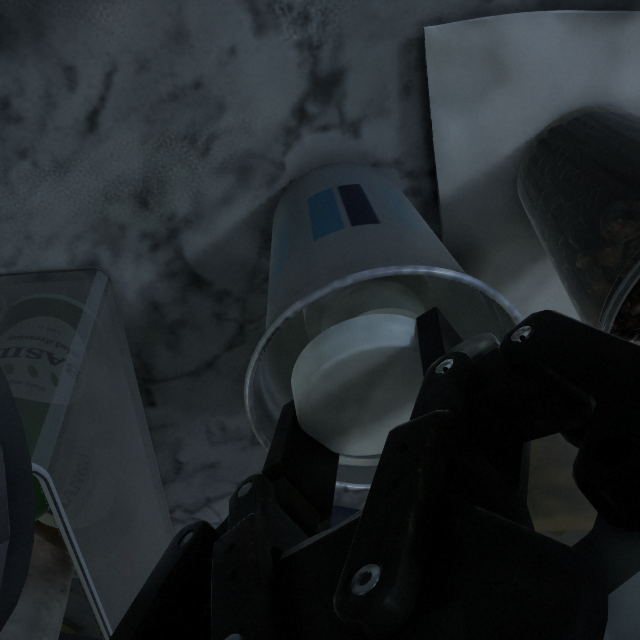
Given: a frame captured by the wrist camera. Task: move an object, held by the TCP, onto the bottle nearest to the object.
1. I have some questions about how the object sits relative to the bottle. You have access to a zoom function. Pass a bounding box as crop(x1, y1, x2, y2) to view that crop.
crop(180, 200, 520, 540)
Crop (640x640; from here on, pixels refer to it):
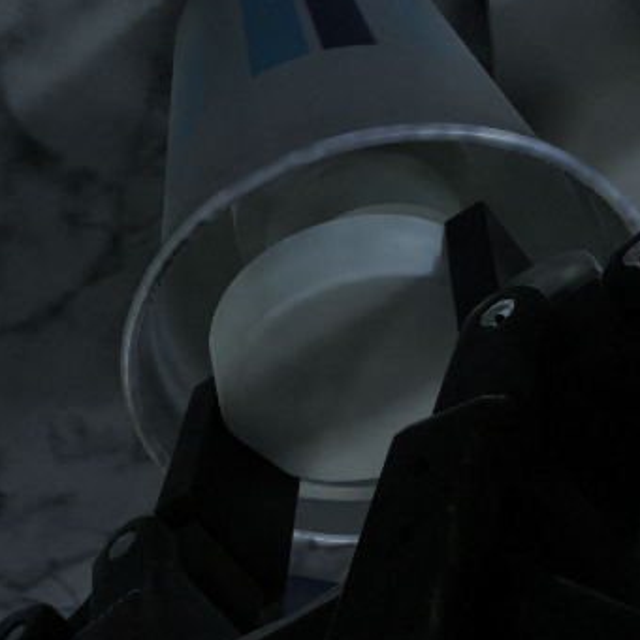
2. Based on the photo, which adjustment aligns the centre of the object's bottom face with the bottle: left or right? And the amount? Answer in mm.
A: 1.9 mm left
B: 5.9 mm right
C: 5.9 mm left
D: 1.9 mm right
B
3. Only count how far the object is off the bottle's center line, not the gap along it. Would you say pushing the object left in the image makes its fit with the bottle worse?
Yes
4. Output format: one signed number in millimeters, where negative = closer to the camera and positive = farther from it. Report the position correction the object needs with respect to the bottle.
21.9
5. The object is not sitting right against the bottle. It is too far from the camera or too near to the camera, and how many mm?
Too near to the camera, by 21.9 mm.
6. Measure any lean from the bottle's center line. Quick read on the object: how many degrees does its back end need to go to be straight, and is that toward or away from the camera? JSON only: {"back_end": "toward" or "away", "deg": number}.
{"back_end": "toward", "deg": 4}
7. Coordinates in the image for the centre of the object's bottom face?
(354, 326)
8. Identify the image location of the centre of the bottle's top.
(379, 290)
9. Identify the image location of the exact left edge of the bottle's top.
(277, 318)
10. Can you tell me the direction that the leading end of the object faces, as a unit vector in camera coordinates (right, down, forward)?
[-0.15, -0.63, 0.76]
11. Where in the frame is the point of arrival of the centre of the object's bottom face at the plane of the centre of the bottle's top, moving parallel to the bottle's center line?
(324, 210)
